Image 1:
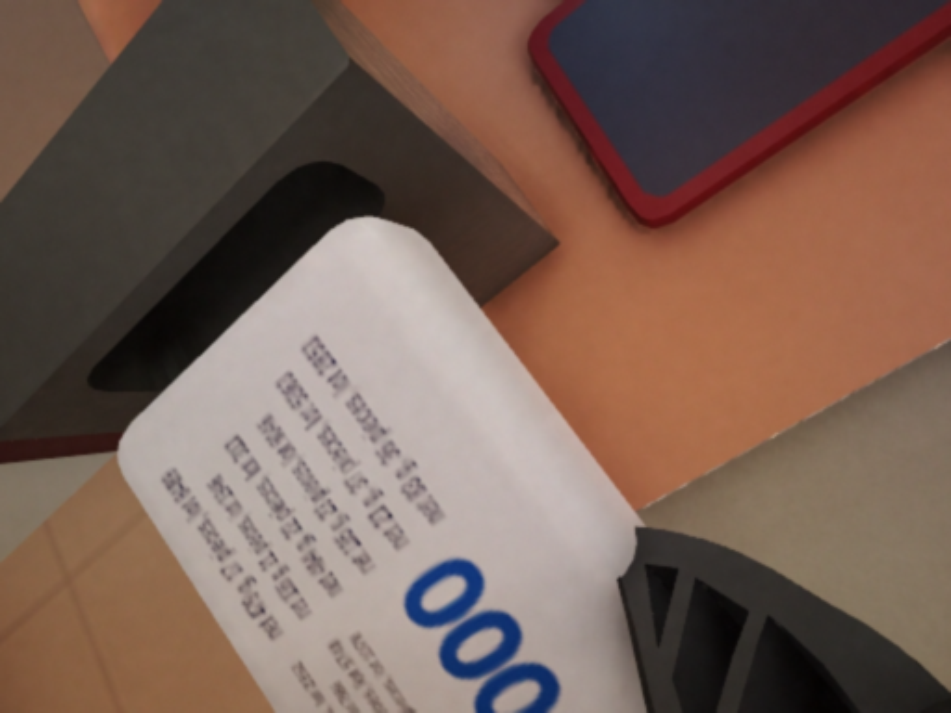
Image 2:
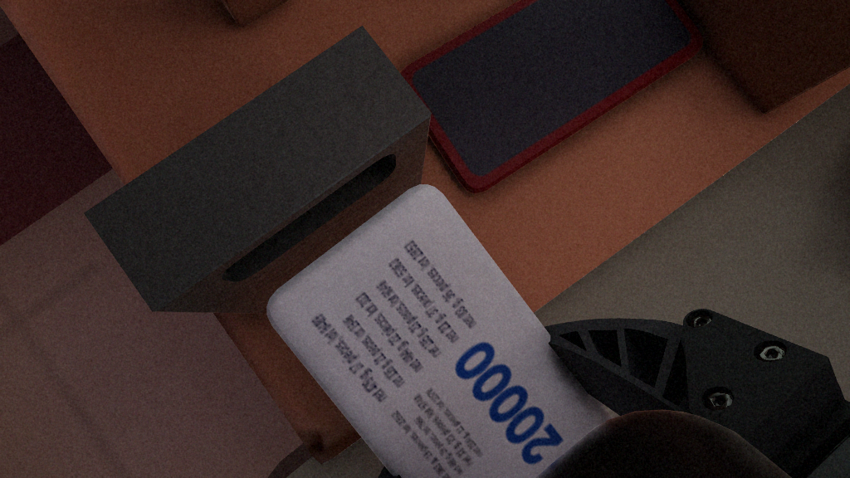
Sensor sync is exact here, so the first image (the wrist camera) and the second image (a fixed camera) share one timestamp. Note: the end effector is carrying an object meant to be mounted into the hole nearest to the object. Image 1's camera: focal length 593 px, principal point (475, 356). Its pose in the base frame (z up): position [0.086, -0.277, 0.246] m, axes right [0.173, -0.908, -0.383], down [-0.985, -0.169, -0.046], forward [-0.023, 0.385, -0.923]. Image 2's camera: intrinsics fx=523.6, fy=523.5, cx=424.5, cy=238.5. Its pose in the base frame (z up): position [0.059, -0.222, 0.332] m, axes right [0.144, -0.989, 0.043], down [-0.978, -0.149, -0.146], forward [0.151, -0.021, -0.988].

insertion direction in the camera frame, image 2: [-0.61, -0.79, 0.09]
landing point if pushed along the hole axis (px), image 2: (321, 208)

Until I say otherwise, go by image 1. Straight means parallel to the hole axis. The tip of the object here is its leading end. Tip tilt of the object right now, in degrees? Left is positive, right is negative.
+6°
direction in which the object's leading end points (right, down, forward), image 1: [-0.60, -0.79, 0.12]
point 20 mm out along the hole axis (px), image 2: (349, 266)
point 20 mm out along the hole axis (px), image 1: (283, 375)
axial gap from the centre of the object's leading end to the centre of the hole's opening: 13 mm
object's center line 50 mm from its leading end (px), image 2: (437, 357)
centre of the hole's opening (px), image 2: (314, 219)
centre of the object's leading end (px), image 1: (255, 327)

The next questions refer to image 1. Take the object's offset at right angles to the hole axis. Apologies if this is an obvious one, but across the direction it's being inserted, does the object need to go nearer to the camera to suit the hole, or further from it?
further
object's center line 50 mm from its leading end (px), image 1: (417, 558)

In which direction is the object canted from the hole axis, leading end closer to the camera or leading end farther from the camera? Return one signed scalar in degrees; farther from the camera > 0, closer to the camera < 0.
-7
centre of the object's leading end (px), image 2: (344, 238)

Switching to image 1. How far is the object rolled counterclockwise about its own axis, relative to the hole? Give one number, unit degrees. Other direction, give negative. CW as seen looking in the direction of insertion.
0
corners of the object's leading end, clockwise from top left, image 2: (262, 299), (421, 178), (413, 186), (272, 294)
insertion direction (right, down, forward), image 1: [-0.53, -0.81, 0.26]
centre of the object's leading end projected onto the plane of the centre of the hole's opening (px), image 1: (226, 273)
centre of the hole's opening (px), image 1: (238, 292)

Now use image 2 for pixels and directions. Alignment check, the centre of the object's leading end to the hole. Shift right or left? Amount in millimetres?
left, 4 mm

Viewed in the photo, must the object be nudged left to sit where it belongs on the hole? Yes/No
Yes

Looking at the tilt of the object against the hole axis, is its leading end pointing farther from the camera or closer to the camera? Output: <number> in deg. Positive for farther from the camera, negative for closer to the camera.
-9

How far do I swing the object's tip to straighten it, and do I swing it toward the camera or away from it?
9°, away from the camera
